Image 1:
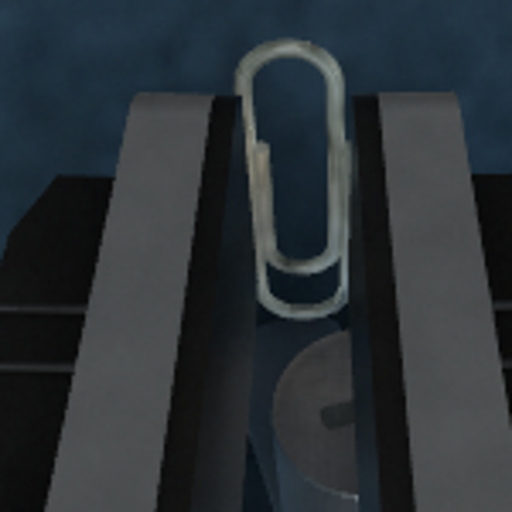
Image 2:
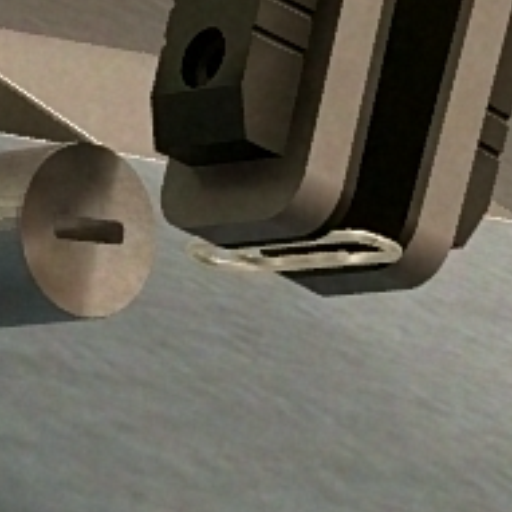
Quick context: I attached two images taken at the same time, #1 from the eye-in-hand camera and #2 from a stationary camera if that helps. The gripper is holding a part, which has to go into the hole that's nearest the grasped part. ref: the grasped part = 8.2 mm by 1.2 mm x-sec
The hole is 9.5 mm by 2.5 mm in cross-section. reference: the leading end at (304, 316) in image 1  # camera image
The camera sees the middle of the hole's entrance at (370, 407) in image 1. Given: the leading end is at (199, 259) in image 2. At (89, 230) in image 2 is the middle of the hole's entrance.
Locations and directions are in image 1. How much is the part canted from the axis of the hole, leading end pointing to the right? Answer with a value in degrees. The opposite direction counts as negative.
-1
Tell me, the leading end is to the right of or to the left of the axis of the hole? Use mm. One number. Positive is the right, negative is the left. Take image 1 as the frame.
-5.7
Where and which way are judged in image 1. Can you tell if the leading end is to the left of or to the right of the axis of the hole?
left
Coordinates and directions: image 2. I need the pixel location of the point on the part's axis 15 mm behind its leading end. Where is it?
(295, 250)
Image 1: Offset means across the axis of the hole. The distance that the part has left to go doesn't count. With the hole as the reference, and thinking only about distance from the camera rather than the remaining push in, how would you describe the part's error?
Further from the camera than the target
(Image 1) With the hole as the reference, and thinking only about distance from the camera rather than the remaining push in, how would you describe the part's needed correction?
Closer to the camera
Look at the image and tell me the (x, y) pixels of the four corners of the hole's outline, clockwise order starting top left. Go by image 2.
(53, 214), (124, 221), (124, 245), (53, 238)
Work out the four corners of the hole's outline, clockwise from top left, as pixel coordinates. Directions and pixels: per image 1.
(317, 408), (414, 383), (422, 405), (324, 431)
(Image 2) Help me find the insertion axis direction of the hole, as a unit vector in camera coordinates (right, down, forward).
[-0.70, 0.10, 0.71]
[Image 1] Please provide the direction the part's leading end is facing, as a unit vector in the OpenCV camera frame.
[-0.01, 0.61, 0.79]
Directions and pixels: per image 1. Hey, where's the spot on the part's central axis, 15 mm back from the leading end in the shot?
(300, 192)
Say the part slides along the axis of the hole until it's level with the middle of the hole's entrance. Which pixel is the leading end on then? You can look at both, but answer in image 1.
(309, 390)
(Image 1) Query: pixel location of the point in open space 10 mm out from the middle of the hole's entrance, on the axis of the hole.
(372, 345)
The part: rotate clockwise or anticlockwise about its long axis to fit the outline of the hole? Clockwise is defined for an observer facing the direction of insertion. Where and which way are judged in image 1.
anticlockwise
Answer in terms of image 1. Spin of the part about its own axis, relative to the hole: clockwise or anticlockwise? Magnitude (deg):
15° clockwise
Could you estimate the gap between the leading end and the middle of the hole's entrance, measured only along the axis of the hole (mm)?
11.7
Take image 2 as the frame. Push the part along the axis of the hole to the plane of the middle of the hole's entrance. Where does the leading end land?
(124, 266)
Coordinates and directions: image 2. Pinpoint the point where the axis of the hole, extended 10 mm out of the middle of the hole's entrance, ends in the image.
(152, 222)
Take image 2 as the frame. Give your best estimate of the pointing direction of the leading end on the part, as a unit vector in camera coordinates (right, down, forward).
[-0.69, 0.09, 0.72]
